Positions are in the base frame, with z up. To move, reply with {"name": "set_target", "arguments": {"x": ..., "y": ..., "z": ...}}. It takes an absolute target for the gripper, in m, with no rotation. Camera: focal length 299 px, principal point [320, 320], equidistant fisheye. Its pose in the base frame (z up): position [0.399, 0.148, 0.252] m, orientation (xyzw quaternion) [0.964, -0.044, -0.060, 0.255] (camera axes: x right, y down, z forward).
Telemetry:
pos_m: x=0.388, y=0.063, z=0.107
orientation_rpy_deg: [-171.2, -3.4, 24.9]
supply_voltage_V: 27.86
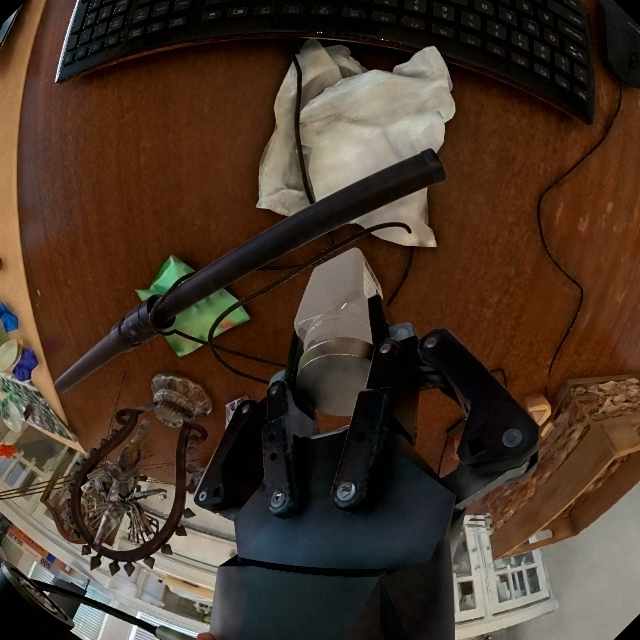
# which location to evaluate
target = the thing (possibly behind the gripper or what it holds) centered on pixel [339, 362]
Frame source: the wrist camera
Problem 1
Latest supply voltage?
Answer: 27.86 V
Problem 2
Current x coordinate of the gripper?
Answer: 0.388 m
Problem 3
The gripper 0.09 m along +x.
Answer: {"name": "set_target", "arguments": {"x": 0.478, "y": 0.063, "z": 0.107}}
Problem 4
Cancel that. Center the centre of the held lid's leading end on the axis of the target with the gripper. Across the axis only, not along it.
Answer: {"name": "set_target", "arguments": {"x": 0.386, "y": 0.066, "z": 0.107}}
